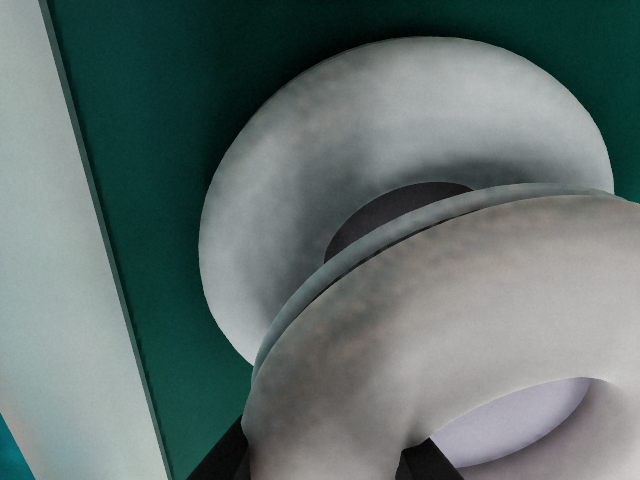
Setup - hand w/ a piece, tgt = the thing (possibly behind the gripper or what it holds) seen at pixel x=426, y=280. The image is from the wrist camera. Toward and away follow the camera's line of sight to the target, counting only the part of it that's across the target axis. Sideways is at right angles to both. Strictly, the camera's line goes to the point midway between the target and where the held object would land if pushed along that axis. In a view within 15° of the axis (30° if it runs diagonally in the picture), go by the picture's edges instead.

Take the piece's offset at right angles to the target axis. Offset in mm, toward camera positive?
-8 mm
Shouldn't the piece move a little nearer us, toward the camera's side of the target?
Yes
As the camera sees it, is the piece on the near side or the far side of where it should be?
the far side
